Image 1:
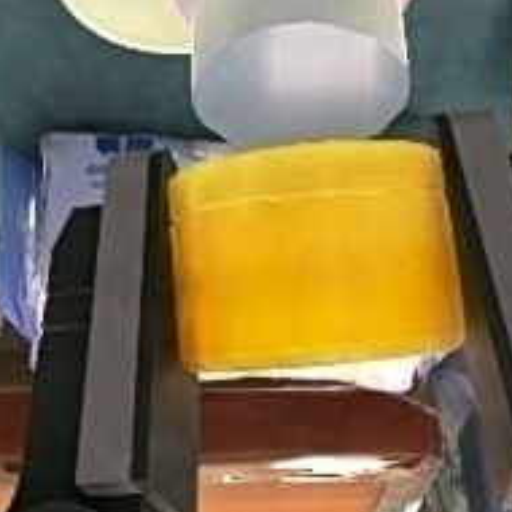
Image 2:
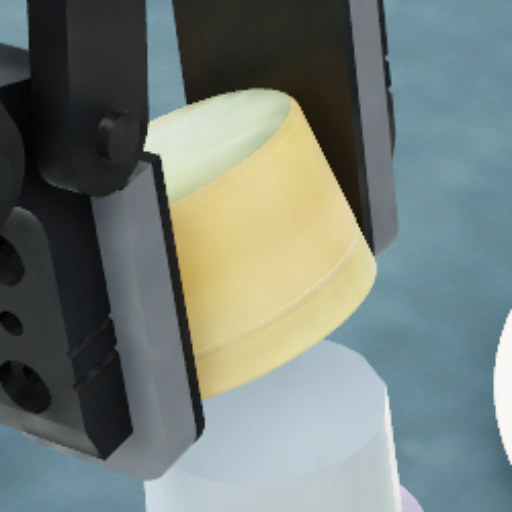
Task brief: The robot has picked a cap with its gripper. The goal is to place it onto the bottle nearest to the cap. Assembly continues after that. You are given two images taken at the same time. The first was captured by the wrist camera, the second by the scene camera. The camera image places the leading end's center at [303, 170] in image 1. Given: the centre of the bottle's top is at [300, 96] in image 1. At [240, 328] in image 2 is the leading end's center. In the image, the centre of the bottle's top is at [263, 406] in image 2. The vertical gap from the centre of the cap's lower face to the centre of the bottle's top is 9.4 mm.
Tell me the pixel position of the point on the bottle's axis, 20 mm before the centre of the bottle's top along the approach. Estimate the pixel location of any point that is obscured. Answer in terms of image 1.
[311, 243]
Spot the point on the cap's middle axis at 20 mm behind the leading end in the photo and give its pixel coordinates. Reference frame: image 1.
[324, 349]
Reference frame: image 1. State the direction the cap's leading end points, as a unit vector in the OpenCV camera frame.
[-0.09, -0.94, 0.33]
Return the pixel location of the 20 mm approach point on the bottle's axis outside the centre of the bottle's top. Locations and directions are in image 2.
[243, 253]
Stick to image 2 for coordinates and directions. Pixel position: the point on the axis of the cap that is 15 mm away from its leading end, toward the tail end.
[179, 209]
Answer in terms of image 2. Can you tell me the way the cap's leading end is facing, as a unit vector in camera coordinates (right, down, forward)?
[0.45, 0.85, 0.27]
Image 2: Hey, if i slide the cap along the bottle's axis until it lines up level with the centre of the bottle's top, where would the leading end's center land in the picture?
[249, 399]
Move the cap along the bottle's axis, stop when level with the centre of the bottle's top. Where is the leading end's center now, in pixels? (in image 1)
[298, 106]
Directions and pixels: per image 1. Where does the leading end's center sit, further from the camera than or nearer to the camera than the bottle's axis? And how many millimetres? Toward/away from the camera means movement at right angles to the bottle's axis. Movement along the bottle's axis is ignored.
further, 2.1 mm
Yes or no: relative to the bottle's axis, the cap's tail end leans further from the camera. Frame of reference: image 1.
yes
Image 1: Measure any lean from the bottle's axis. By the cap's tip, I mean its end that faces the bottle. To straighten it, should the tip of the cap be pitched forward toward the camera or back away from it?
The tip should be pitched back away from the camera.
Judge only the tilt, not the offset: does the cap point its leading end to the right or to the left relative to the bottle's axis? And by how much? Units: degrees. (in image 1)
left, 2 degrees
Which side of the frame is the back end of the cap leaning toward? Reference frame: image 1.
Right
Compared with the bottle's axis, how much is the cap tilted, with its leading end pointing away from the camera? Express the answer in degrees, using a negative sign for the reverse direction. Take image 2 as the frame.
-14
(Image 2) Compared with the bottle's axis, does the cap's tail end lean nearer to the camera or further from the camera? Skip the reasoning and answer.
further
